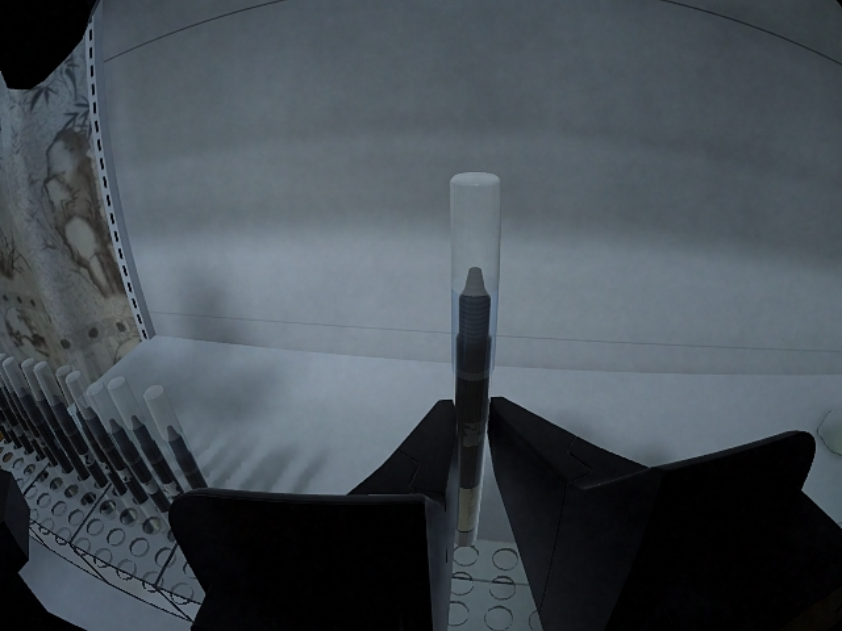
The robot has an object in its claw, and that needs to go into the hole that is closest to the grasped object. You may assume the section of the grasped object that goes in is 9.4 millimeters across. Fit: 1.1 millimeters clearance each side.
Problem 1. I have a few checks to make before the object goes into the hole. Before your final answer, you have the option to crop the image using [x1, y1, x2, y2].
[380, 440, 540, 600]
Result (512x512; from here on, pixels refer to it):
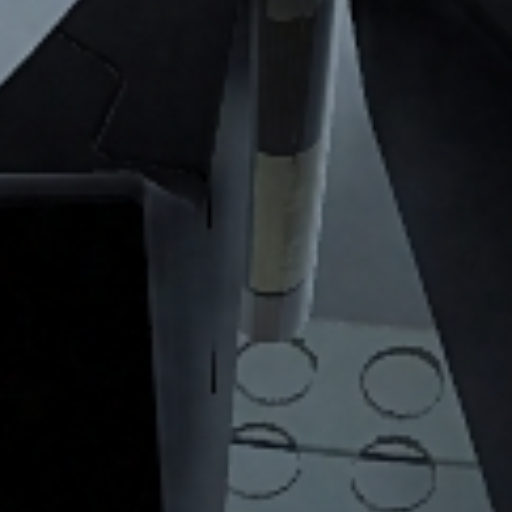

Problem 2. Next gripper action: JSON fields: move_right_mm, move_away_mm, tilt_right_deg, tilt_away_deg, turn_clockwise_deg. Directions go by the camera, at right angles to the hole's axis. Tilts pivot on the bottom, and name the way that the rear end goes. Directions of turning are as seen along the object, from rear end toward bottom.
{"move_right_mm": 0.2, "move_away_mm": -4.1, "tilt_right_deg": 0, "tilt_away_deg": 4, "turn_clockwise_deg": 0}
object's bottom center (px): [269, 313]
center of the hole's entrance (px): [258, 458]
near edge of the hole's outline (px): [254, 495]
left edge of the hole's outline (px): [215, 455]
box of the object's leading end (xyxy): [229, 280, 308, 347]
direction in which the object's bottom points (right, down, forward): [0.05, 0.85, 0.52]
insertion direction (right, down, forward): [0.04, 0.88, 0.47]
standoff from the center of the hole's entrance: 34 mm
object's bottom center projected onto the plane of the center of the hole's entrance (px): [259, 433]
